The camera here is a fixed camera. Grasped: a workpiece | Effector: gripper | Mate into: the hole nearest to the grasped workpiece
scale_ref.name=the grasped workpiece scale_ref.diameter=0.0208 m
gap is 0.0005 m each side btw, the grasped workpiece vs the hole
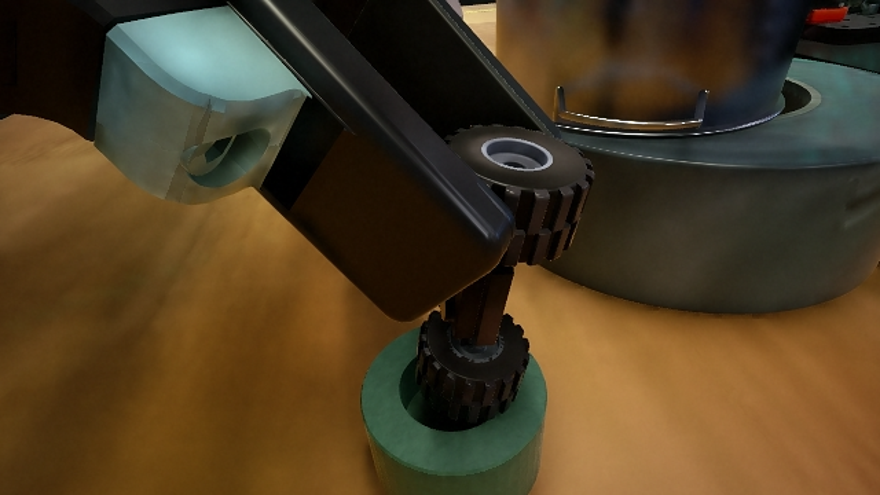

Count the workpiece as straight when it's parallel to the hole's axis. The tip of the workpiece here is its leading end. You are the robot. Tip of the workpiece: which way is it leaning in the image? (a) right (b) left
b

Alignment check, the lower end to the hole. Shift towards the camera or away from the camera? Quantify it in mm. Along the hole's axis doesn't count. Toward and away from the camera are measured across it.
Away, 0.4 mm

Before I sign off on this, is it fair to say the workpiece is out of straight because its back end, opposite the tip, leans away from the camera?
No

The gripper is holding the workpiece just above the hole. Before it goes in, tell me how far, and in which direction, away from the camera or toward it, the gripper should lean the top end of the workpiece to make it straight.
5 degrees, away from the camera

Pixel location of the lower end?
[466, 376]

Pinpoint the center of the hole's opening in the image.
[452, 383]

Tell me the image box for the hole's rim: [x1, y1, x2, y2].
[399, 344, 506, 431]

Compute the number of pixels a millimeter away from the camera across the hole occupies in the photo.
4.0

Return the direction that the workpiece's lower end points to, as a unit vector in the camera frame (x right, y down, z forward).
[-0.10, 0.78, 0.61]

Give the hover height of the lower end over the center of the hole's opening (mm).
2.4 mm

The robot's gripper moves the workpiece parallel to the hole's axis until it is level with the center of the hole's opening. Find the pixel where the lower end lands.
[466, 384]
